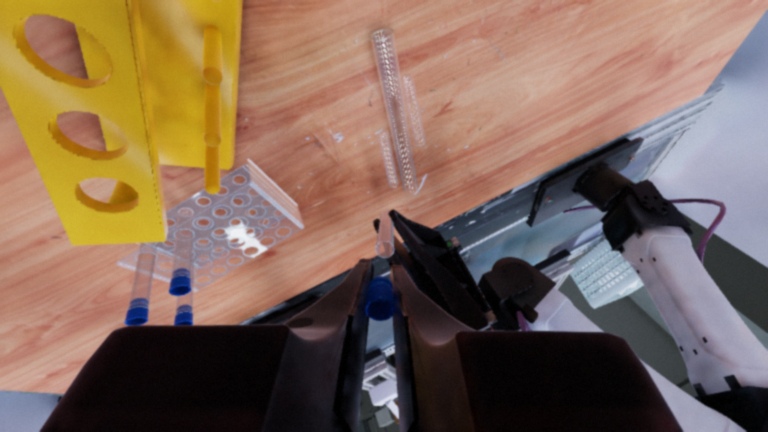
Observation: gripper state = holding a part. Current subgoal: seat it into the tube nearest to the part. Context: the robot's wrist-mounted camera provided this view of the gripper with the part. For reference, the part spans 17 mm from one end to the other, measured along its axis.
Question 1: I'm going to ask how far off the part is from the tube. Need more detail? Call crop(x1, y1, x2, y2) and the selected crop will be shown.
crop(310, 220, 420, 330)
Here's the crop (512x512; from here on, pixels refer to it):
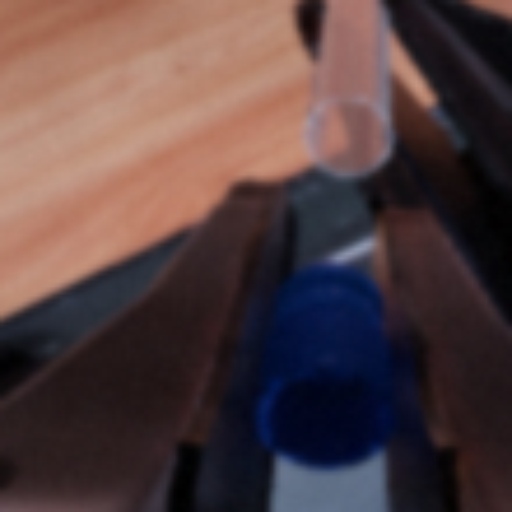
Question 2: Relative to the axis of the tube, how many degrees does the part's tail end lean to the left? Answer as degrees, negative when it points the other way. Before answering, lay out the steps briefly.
Leading end at (329, 295)
10 mm back along its center line: (327, 366)
If it were straight, that would be at (325, 351)
The difference has a component of 2.4 px to the right
At about 10.49 px/mm, that's 2.4 / 10.49 = 0.2 mm
Its tail end leans asin(0.2 / 10) = 1° that way, so its leading end points to the left
So: -1
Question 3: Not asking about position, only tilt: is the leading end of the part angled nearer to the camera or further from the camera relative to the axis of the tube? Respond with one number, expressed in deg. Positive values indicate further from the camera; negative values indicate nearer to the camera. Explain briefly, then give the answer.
Leading end at (329, 295)
10 mm back along its center line: (327, 366)
If it were straight, that would be at (325, 351)
The difference has a component of 16.0 px further from the camera
At about 9.09 px/mm, that's 16.0 / 9.09 = 1.8 mm
Its tail end leans asin(1.8 / 10) = 10° that way, so its leading end points nearer to the camera
So: -10
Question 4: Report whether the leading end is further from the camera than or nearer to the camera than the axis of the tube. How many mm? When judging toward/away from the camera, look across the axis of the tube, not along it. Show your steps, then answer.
Leading end at (329, 295), tube at (348, 136)
Gap along the axis ≈ 46.9 mm
Pushed straight in, it lands at (343, 114)
Its miss has a component of 21.5 px nearer to the camera
Scale that way ≈ 6.68 px/mm
Offset = 21.5 / 6.68 = 3.2 mm
So: 3.2 mm nearer
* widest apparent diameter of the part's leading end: 107 px
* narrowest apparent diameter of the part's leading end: 82 px
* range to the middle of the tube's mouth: 17.8 cm
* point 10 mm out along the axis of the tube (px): (346, 168)
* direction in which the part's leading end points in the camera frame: [0.02, -0.46, 0.89]
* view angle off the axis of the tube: 24°
